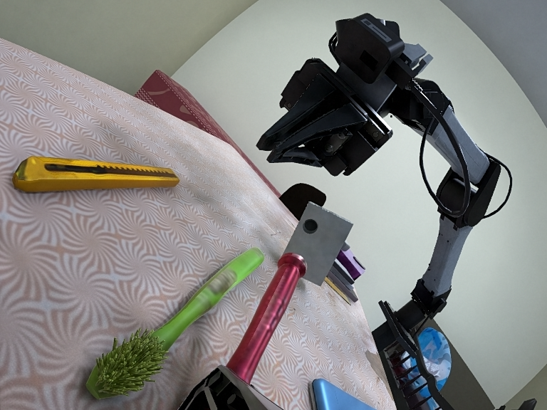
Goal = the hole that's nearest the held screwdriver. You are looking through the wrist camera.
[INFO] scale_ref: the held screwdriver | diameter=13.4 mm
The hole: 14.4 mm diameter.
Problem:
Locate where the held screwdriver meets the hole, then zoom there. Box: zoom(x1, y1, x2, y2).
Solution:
zoom(220, 180, 390, 350)
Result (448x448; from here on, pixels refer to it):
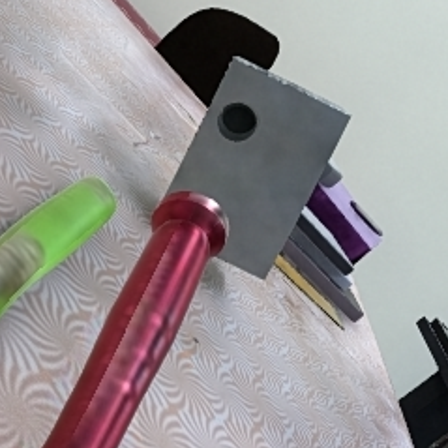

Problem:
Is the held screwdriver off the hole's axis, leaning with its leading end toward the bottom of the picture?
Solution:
No

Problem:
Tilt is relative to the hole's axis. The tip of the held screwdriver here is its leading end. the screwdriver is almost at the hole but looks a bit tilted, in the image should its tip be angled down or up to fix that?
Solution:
its tip should be angled down.

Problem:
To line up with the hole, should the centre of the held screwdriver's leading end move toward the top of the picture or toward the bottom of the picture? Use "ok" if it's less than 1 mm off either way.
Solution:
Up

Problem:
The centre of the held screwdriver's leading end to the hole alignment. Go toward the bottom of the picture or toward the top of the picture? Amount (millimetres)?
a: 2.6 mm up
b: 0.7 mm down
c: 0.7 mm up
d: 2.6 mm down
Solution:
a

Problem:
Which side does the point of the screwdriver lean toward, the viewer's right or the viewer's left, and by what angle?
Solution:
The viewer's right, 10.2°

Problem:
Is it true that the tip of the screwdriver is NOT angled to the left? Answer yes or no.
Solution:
yes

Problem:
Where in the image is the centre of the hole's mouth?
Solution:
[237, 122]

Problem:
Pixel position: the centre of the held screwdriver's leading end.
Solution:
[193, 219]

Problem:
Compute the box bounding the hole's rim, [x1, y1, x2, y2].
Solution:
[217, 102, 256, 141]

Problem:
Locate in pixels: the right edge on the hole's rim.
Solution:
[256, 122]

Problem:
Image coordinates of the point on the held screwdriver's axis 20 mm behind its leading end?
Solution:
[157, 294]

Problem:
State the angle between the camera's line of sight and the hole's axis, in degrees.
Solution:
6.5

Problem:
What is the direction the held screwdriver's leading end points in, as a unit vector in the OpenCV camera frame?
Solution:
[0.34, -0.42, 0.84]

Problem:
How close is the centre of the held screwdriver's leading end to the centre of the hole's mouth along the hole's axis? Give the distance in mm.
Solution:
Can't tell exactly from nearly end-on: probably 134 to 161 mm. A side view would settle it.

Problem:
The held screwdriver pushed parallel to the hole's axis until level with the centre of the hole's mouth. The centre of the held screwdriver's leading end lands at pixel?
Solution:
[234, 129]

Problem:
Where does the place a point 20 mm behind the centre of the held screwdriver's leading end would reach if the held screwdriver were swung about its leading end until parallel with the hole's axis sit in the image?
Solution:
[178, 250]
